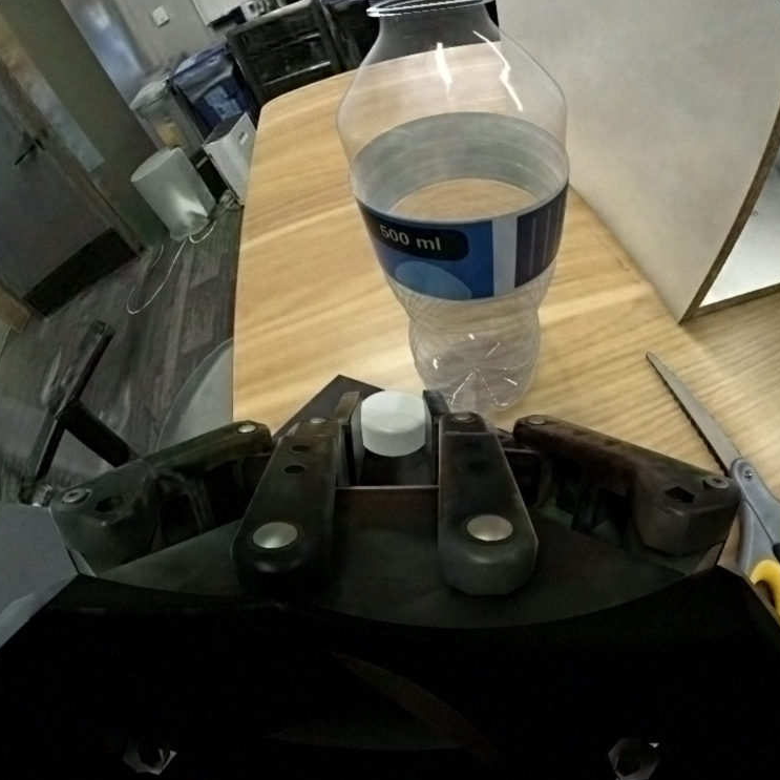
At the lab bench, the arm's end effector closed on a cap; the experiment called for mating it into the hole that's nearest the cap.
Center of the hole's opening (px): (397,448)
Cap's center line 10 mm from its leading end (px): (393,410)
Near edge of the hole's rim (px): (393,470)
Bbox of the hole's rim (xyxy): [365, 427, 428, 471]
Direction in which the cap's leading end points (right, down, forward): [0.04, 0.83, 0.55]
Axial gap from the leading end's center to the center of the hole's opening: 14.5 mm
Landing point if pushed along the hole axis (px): (389,460)
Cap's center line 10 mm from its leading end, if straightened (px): (398,411)
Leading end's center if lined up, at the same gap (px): (402,420)

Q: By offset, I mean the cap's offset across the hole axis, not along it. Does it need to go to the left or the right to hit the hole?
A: right

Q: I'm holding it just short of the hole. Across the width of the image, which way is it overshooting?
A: To the left.

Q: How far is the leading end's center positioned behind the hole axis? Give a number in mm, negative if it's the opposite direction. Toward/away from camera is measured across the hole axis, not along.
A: -8.3

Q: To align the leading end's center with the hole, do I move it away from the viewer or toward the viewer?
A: Away

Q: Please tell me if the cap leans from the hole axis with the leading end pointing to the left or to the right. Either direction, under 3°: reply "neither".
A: Right

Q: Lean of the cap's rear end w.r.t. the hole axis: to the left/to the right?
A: Left
